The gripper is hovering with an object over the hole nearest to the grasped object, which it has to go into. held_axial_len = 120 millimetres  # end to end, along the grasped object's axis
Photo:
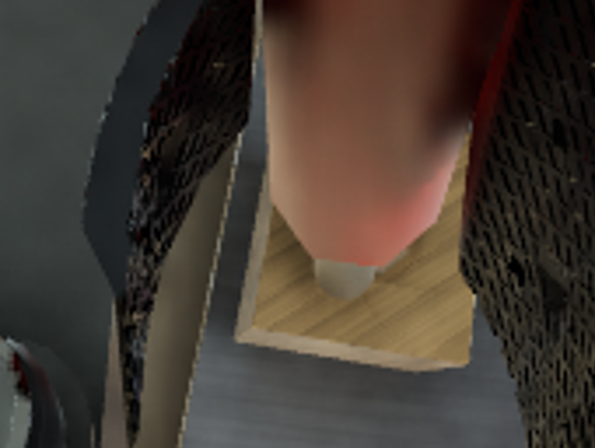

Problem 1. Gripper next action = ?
Swing the object's back end 7° right and 7° down in the image, pivoting on its leading end. Move the object 5 mm right and 5 mm up in the image. Then push it straight in.

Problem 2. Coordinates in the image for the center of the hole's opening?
(377, 226)

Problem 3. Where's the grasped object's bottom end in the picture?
(344, 266)

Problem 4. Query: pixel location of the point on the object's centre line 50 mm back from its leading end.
(361, 147)

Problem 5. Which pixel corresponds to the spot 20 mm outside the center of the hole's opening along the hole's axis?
(403, 205)

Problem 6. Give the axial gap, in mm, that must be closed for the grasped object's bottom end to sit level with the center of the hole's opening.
Hard to tell when looking along the axis: probably 0 to 17 mm. A look from the side would settle it.

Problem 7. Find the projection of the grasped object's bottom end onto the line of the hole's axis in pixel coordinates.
(379, 224)

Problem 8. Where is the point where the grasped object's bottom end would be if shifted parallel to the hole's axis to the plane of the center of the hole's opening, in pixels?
(342, 267)
